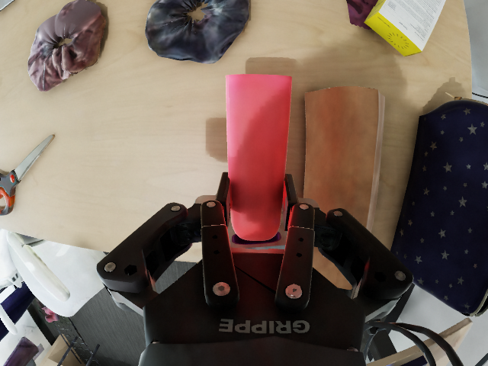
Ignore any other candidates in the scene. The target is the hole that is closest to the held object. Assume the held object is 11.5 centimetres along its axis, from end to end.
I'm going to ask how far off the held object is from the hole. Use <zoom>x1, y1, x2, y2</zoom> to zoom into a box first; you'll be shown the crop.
<zoom>120, 60, 400, 340</zoom>
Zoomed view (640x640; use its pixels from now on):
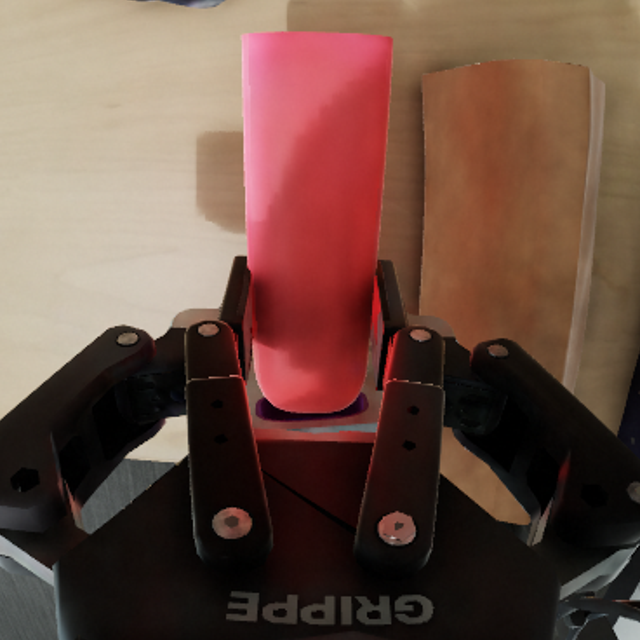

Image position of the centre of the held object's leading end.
(310, 405)

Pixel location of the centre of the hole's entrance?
(311, 404)

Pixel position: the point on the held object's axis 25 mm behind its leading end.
(313, 338)

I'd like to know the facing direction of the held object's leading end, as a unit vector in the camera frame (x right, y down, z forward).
[-0.01, 0.94, 0.34]

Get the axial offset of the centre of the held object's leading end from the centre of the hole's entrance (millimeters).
3.6

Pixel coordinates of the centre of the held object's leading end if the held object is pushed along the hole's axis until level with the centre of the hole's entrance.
(311, 414)

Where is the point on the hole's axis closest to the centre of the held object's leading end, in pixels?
(311, 395)

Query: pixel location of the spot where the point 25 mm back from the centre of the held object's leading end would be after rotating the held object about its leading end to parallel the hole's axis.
(306, 336)

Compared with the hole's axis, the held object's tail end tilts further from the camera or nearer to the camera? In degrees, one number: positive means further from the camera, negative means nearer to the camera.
-3

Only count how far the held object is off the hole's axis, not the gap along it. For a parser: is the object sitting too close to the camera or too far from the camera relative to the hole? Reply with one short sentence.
It is too close to the camera.

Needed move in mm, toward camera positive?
-6.5 mm

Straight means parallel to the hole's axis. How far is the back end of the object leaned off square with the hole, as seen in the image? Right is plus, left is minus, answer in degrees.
5°

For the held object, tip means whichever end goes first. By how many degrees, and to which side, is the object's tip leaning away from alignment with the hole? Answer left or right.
5 degrees, left
